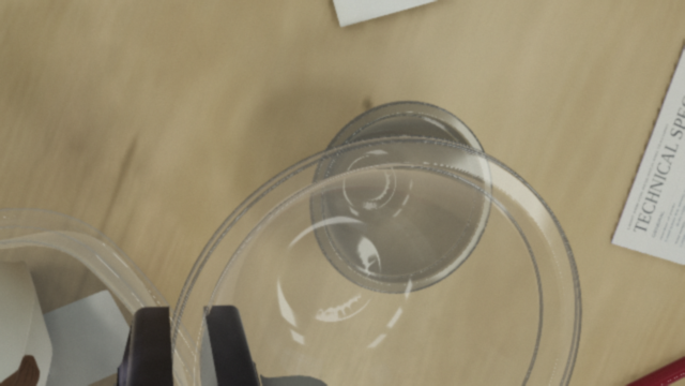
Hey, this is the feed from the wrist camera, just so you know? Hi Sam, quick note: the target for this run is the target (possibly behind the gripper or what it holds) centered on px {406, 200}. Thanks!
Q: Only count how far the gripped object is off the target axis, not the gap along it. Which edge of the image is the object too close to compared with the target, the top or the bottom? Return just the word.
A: bottom
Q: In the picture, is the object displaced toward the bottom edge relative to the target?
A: Yes
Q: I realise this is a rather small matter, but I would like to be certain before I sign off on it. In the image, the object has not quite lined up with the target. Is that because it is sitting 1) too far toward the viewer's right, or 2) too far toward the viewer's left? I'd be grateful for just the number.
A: 2
